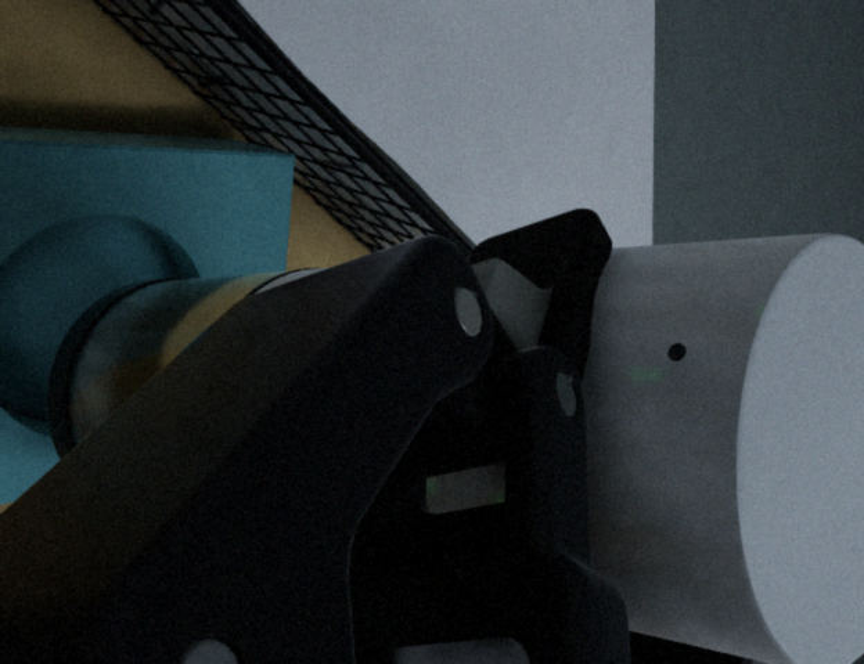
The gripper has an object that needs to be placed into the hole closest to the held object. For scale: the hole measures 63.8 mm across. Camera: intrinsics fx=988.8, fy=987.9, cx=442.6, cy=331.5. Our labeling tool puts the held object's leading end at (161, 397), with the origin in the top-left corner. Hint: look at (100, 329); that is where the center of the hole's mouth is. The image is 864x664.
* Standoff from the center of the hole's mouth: 26 mm
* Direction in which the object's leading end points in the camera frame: [-0.70, 0.01, 0.71]
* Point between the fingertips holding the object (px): (628, 364)
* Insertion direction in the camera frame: [-0.64, -0.26, 0.72]
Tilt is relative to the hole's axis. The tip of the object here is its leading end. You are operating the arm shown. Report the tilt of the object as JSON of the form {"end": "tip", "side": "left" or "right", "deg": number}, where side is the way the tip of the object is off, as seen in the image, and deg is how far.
{"end": "tip", "side": "left", "deg": 6}
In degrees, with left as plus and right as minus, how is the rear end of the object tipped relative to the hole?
-6°
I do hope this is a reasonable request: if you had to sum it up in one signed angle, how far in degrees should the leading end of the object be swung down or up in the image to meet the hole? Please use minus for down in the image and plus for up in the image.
+15°
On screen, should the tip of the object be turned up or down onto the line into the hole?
up
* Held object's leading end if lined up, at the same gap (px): (140, 356)
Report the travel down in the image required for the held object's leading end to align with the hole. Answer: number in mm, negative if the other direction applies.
-13
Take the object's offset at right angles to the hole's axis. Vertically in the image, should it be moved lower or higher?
Higher
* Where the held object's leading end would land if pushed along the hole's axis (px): (120, 368)
